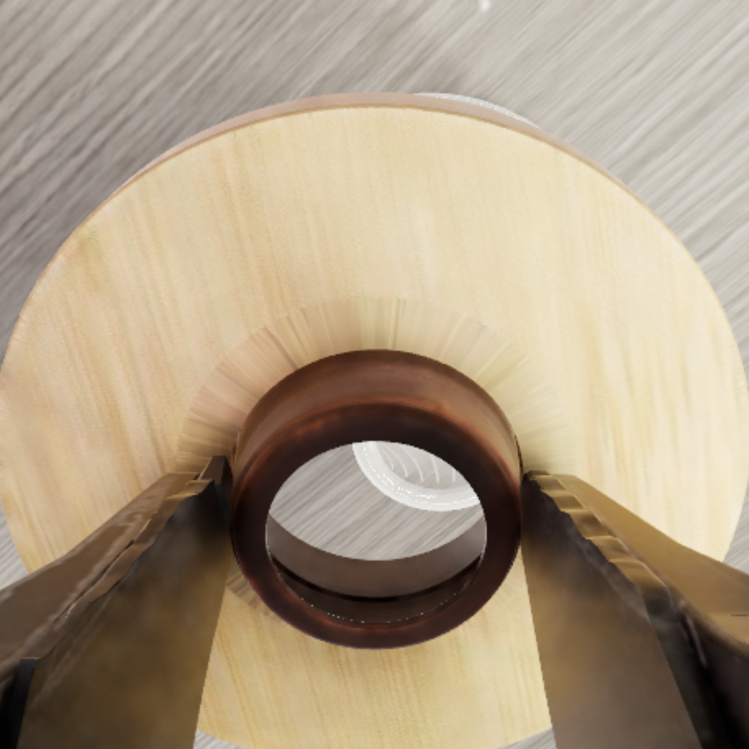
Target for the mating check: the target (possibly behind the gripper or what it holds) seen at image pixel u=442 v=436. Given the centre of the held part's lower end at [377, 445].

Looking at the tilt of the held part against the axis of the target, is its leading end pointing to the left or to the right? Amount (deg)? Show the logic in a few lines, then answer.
Leading end at [377, 445]
20 mm back along its center line: [376, 510]
If it were straight, that would be at [375, 513]
The difference has a component of 0.9 px to the right
At about 6.55 px/mm, that's 0.9 / 6.55 = 0.1 mm
Its back end leans asin(0.1 / 20) = 0° that way
Answer: 0 deg

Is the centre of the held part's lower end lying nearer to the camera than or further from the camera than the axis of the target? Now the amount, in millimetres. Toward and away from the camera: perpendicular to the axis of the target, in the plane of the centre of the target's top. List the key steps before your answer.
Leading end at [377, 445], target at [442, 436]
Gap along the axis ≈ 8.7 mm
Pushed straight on, it lands at [378, 419]
Its miss has a component of 19.4 px nearer to the camera
Scale that way ≈ 4.79 px/mm
Offset = 19.4 / 4.79 = 4.1 mm
Answer: Nearer, 4.1 mm

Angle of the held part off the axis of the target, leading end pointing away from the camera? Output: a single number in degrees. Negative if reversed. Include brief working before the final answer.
Leading end at [377, 445]
20 mm back along its center line: [376, 510]
If it were straight, that would be at [375, 513]
The difference has a component of 3.0 px nearer to the camera
At about 5.5 px/mm, that's 3.0 / 5.5 = 0.5 mm
Its back end leans asin(0.5 / 20) = 1° that way, so its leading end points further from the camera
Answer: 1
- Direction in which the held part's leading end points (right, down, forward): [-0.03, -0.35, 0.94]
